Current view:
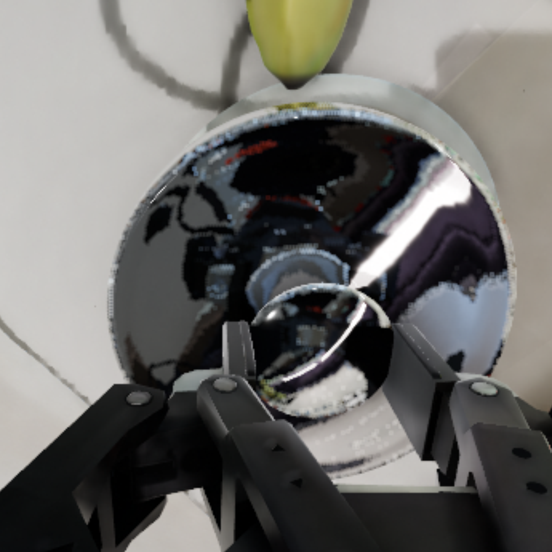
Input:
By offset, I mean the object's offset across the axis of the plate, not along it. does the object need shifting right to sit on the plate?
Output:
yes
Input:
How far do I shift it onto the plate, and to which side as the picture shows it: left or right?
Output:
19.2 mm to the right
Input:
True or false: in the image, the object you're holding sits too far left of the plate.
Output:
True
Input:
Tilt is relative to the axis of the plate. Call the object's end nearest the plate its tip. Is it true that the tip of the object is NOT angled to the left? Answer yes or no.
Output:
yes
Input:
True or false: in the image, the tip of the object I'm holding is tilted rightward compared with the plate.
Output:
True
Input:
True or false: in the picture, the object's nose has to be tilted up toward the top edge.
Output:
False
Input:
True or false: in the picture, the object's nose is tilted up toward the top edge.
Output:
True
